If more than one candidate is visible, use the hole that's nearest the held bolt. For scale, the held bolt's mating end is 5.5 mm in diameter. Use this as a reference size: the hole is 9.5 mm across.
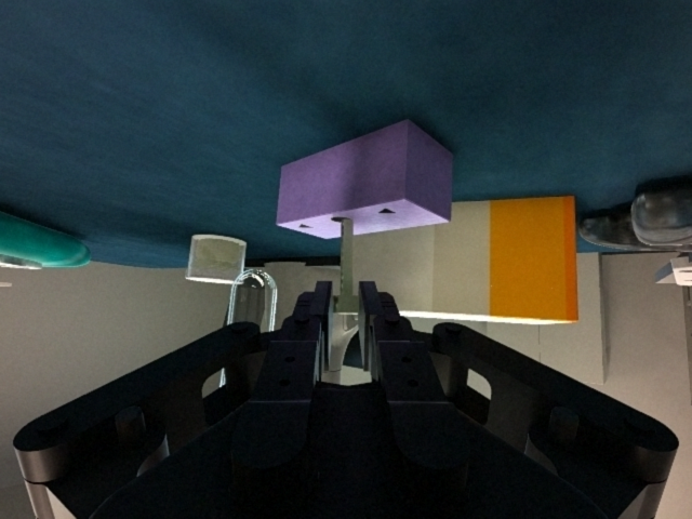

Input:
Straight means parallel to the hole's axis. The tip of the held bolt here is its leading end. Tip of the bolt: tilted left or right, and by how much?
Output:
Left by 3°
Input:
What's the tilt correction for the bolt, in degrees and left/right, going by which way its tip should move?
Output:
3° right
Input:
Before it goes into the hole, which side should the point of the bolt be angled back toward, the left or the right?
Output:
It should be angled back toward the right.
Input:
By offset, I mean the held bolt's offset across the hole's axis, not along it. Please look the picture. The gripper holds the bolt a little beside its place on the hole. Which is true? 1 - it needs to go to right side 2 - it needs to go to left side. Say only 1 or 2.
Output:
2
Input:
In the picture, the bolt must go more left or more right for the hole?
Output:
More left
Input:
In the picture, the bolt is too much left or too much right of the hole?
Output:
Too much right
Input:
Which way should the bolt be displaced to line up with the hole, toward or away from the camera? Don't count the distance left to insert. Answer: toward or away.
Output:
away
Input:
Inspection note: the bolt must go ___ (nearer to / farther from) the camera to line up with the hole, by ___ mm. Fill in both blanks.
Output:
Farther from, 2.9 mm
